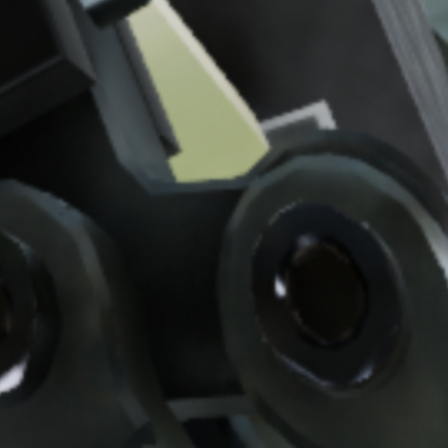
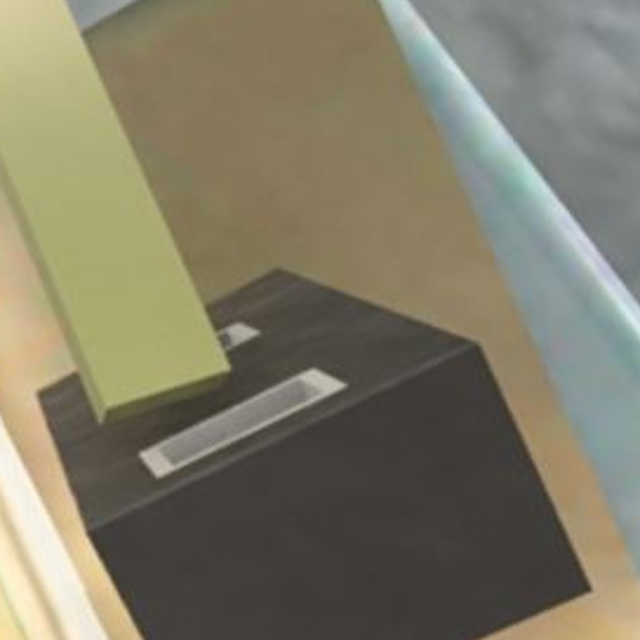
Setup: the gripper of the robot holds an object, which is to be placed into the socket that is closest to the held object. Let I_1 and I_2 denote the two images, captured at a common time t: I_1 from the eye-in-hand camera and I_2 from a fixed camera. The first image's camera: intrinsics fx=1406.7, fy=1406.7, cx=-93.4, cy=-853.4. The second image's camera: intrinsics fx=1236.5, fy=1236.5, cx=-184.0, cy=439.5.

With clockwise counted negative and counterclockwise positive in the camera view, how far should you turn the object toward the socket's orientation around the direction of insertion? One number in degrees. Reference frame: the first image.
-10°

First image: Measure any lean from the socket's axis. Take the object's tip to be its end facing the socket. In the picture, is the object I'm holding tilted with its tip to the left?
No

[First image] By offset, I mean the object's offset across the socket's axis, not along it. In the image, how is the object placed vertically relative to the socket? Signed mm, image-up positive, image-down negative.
+1 mm

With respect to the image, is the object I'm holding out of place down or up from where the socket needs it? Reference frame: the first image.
up

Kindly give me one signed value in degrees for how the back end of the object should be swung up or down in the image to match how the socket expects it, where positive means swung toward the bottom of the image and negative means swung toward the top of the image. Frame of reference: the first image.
+26°

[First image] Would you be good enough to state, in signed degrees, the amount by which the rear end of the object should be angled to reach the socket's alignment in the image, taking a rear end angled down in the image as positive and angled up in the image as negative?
+26°

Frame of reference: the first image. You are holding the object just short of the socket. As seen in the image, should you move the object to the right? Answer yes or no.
Yes
